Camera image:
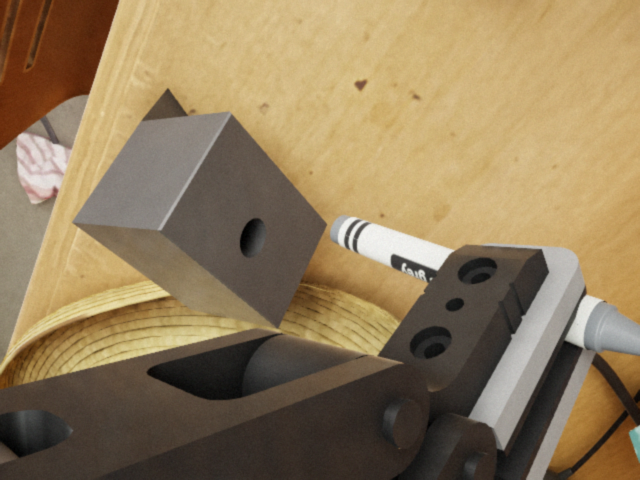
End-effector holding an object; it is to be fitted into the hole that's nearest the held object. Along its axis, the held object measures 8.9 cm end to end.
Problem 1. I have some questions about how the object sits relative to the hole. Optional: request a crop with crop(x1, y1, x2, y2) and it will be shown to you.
crop(200, 60, 540, 400)
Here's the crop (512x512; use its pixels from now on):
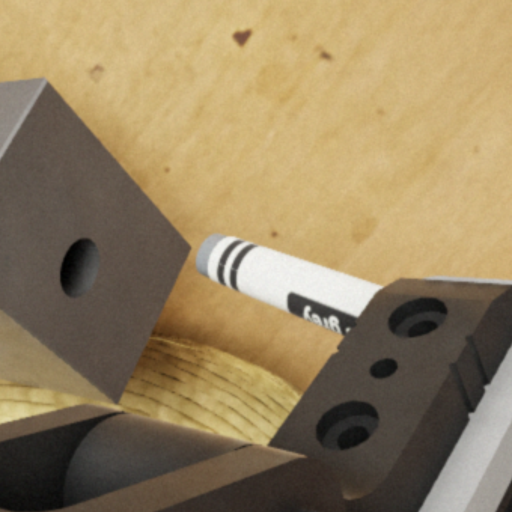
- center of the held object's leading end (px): (209, 253)
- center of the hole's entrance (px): (80, 267)
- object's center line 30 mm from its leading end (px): (317, 293)
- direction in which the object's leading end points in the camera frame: [-0.53, -0.22, 0.82]
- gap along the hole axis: 27 mm
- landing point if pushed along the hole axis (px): (101, 246)

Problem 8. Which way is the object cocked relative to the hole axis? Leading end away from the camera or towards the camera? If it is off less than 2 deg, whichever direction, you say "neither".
away

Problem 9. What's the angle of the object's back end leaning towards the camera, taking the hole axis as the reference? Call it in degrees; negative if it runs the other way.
17

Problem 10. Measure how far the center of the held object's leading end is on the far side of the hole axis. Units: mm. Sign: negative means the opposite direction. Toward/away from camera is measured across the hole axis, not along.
5

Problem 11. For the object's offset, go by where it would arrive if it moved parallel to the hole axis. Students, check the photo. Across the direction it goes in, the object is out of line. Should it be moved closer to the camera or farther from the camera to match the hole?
Closer

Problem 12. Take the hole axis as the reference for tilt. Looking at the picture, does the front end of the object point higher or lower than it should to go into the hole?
higher

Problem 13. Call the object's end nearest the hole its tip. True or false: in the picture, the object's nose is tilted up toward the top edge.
True
